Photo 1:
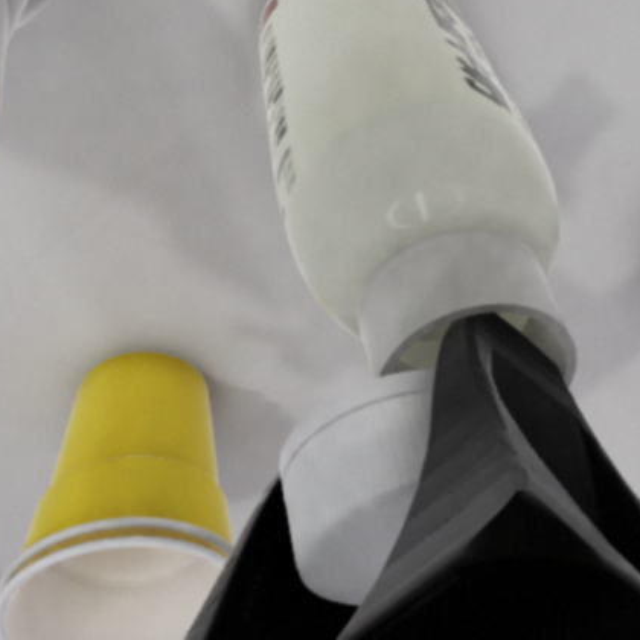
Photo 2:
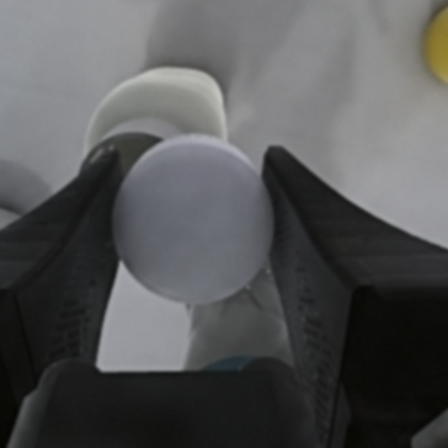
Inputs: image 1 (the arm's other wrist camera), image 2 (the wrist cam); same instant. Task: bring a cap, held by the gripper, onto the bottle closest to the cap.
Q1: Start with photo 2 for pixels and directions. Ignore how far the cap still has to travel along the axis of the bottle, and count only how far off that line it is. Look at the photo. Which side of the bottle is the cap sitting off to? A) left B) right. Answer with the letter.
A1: B
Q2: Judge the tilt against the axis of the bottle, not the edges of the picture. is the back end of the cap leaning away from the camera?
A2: no
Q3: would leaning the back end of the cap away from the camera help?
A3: yes
